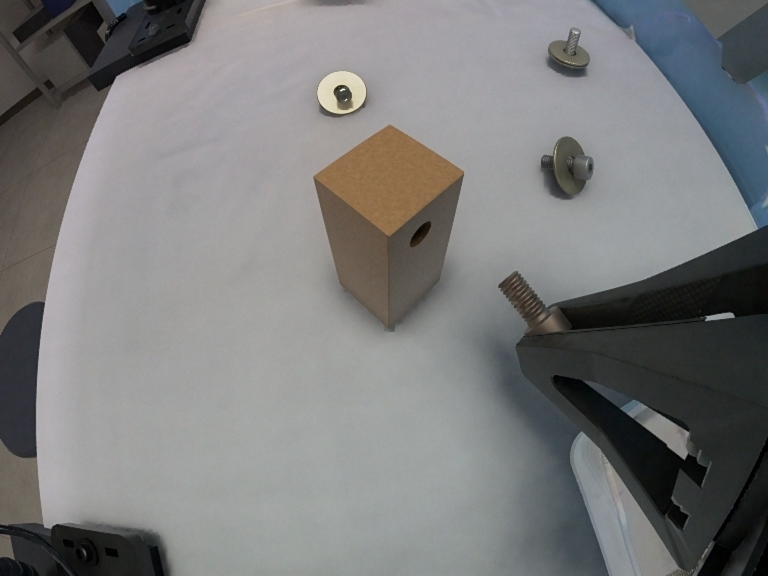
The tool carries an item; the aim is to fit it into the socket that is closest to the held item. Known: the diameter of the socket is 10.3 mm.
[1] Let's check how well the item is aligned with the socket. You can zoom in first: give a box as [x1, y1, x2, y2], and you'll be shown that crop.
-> [350, 110, 600, 360]
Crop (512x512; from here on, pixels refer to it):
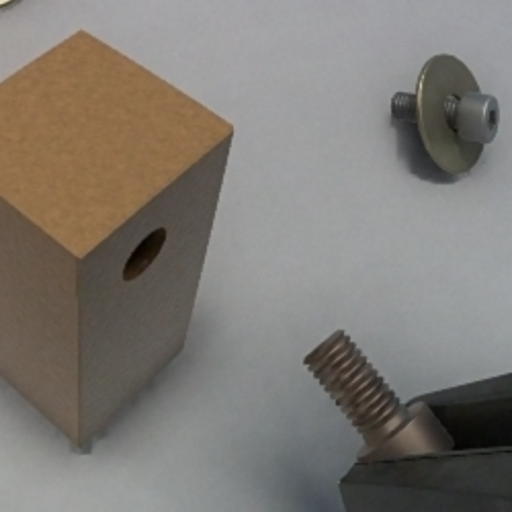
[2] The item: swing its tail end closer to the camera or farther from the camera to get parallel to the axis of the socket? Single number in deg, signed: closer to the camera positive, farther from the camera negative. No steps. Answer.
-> +7
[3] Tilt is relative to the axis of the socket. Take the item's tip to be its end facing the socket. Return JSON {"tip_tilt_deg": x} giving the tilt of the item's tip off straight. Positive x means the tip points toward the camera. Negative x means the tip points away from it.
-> {"tip_tilt_deg": 7}
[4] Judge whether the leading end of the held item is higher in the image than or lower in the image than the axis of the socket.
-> Higher
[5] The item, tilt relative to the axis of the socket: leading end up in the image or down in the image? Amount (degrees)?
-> 12 degrees up
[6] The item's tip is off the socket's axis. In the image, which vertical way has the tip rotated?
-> Up
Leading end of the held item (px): [321, 343]
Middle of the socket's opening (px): [144, 254]
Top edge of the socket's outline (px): [165, 228]
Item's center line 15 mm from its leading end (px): [385, 423]
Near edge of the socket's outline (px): [135, 248]
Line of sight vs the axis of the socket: 71 degrees
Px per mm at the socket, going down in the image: 6.4
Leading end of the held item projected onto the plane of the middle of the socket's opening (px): [167, 223]
